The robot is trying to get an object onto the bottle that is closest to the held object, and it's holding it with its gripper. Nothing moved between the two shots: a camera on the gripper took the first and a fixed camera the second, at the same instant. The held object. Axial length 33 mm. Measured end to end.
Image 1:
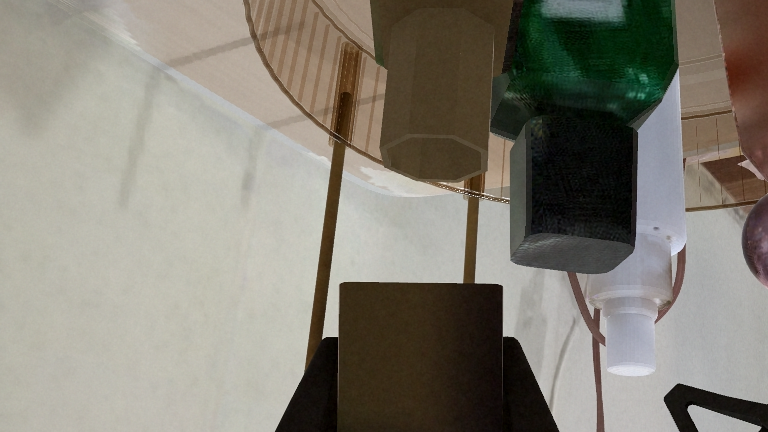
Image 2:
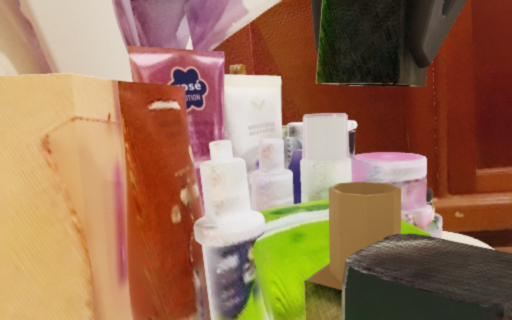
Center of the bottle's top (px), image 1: (434, 159)
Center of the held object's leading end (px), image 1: (420, 310)
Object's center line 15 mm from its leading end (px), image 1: (419, 392)
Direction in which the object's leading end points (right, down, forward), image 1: [0.02, -0.92, 0.40]
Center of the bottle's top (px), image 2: (364, 188)
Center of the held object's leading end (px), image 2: (372, 84)
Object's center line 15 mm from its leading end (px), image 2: (375, 39)
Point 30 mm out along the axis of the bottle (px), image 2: (364, 97)
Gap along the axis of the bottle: 0.0343 m
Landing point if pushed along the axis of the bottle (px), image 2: (371, 184)
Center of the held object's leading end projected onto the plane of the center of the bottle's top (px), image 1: (433, 143)
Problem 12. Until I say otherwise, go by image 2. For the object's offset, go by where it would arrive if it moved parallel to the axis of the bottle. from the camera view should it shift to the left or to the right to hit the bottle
to the left
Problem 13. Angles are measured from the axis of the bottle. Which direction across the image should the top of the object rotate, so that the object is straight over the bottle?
Left
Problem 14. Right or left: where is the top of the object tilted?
right
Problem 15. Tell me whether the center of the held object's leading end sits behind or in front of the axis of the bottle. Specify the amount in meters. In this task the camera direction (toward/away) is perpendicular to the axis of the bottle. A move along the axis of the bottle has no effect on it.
Behind, 0.0069 m
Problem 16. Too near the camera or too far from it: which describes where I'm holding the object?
Too far from it.
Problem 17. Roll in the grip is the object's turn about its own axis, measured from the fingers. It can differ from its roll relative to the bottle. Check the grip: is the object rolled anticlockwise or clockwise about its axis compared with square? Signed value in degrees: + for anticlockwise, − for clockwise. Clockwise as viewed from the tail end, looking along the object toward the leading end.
-2
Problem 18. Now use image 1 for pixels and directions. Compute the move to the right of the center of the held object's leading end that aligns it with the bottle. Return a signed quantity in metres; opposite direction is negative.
0.0004
